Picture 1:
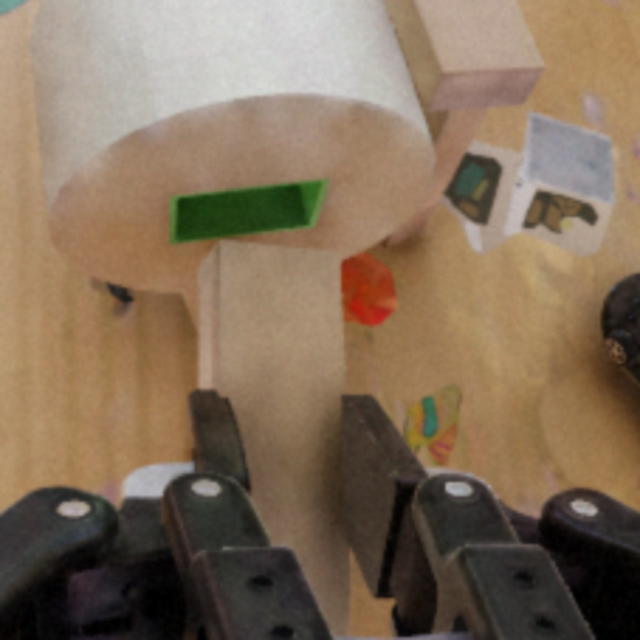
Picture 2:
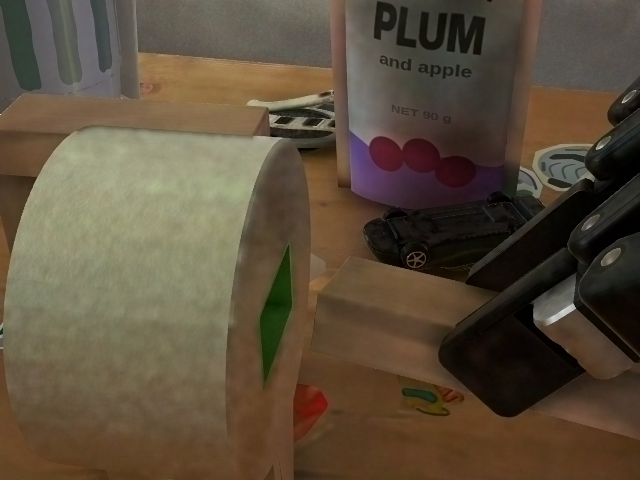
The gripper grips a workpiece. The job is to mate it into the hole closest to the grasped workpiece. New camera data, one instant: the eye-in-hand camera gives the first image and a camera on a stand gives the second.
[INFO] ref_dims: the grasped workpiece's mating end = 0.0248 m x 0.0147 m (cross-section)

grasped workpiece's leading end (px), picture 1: (268, 258)
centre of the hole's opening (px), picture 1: (246, 212)
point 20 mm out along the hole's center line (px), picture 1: (264, 301)
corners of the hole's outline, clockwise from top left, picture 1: (176, 198), (322, 181), (309, 226), (175, 242)
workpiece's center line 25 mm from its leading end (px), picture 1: (271, 381)
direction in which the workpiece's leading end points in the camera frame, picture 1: [0.02, -0.97, 0.22]
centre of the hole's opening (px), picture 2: (277, 311)
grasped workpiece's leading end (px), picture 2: (330, 301)
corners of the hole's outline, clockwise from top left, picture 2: (288, 243), (292, 305), (264, 384), (259, 318)
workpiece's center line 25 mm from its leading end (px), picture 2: (435, 328)
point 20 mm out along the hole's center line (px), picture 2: (361, 320)
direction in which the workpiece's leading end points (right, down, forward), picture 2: [-0.94, -0.23, 0.25]
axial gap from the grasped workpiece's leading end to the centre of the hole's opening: 12 mm
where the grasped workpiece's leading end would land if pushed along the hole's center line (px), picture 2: (278, 296)
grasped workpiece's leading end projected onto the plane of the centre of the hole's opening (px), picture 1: (256, 203)
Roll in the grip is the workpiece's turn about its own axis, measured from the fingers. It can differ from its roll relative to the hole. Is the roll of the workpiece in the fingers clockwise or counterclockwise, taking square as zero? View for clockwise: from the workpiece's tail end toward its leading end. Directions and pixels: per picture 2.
clockwise
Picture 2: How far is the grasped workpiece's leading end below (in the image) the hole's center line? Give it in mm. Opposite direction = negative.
-4
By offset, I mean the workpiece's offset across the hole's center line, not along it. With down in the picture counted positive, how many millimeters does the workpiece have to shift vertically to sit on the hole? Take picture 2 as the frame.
4 mm
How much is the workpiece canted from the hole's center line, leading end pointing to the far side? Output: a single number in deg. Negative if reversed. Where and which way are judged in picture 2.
+4
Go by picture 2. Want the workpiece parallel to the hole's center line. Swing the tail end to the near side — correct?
no
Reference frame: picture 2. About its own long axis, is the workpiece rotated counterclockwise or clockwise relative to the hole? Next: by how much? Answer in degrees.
13° clockwise
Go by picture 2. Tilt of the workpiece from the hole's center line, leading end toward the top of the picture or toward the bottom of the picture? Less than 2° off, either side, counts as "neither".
up
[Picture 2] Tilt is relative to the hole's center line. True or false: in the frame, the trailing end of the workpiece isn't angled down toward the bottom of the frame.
False
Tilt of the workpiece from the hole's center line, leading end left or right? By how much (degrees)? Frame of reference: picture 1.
9° right
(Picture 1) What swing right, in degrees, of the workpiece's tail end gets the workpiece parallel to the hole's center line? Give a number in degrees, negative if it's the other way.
+9
